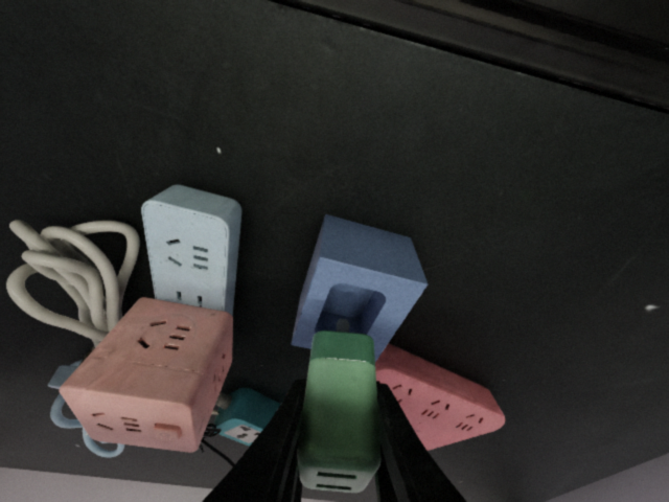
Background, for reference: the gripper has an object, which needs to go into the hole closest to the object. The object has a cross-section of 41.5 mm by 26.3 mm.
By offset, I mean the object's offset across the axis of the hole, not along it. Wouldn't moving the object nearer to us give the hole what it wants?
No
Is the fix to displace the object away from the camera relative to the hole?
Yes
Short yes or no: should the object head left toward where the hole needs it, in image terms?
No
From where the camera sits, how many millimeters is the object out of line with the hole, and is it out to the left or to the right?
3.3 mm, to the left
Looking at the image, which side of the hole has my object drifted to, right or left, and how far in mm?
Left, 3.3 mm
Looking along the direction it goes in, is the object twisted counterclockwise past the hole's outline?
Yes.
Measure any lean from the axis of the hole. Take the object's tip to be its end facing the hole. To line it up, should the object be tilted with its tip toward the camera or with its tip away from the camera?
Tilt it 4° with its tip away from the camera.
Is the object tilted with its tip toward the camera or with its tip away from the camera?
It's tilted 4° with its tip toward the camera.
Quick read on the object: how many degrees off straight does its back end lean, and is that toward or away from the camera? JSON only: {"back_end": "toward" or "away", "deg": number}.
{"back_end": "away", "deg": 4}
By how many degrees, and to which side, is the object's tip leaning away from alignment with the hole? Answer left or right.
2 degrees, right
